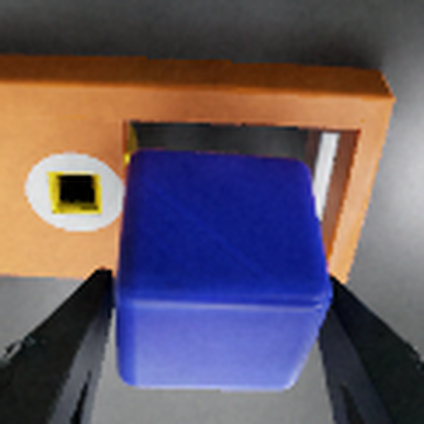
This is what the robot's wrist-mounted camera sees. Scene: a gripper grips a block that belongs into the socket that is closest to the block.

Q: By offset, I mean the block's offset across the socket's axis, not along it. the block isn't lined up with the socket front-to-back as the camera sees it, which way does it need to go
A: back, away from the camera
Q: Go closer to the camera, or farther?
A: Farther.
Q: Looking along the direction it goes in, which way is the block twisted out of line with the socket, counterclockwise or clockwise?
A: It's twisted 3° clockwise out of line.
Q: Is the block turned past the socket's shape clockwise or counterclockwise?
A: clockwise
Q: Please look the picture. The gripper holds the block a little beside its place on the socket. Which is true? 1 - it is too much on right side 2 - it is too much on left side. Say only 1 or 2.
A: 2
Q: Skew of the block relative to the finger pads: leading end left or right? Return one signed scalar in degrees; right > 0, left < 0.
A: -1
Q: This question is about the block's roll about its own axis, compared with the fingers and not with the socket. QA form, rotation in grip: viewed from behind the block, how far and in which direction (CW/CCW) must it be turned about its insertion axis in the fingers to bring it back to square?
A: 3° CCW
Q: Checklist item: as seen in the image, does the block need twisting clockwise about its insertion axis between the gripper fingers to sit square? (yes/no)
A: No
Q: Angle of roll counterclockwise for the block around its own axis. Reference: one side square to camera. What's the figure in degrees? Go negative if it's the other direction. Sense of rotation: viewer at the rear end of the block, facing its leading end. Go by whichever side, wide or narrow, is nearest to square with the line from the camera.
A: -7
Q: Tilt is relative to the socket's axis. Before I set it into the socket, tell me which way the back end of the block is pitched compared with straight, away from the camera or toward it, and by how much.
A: Away from the camera by 7°
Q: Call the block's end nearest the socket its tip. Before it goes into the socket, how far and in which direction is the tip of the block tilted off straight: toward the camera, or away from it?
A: 7° toward the camera
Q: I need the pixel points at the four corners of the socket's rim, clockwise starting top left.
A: (122, 120), (359, 129), (328, 264), (126, 259)
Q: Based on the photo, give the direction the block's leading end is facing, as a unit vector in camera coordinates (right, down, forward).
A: [-0.05, -0.68, 0.73]
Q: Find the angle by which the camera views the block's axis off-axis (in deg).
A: 47°
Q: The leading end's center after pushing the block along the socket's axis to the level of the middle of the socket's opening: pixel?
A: (211, 192)
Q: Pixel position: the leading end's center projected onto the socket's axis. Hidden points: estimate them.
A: (236, 212)
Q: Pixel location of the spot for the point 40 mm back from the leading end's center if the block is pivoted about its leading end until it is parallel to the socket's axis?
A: (217, 336)
